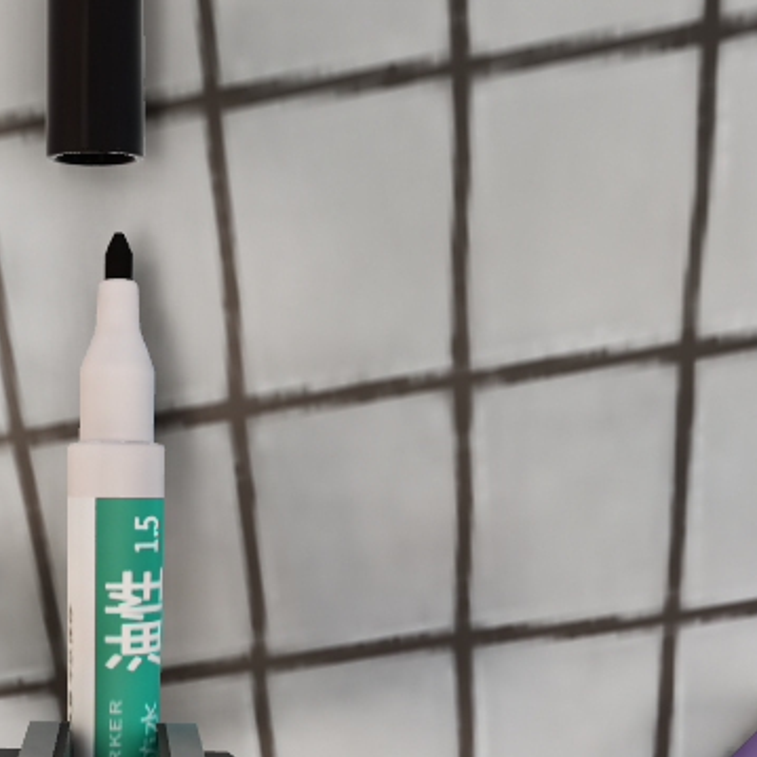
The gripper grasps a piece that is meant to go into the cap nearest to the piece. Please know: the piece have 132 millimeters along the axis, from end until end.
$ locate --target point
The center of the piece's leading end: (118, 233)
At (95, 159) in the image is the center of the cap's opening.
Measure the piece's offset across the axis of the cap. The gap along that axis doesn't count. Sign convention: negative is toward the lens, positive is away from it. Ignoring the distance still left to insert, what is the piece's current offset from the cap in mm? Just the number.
-4.4

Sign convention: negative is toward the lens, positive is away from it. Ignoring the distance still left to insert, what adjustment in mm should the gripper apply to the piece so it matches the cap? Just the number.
4.4

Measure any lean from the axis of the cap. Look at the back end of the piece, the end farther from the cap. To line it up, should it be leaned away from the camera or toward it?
Away

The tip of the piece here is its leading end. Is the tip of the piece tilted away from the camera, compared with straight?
Yes

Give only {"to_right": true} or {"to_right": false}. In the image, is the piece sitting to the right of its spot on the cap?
{"to_right": true}

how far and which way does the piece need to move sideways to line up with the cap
3.6 mm left
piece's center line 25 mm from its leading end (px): (117, 403)
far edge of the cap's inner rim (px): (95, 165)

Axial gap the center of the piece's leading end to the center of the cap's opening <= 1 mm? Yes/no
no
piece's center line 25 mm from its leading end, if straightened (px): (118, 403)
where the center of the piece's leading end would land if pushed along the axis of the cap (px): (119, 154)
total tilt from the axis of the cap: 10°
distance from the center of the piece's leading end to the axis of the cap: 5.7 mm
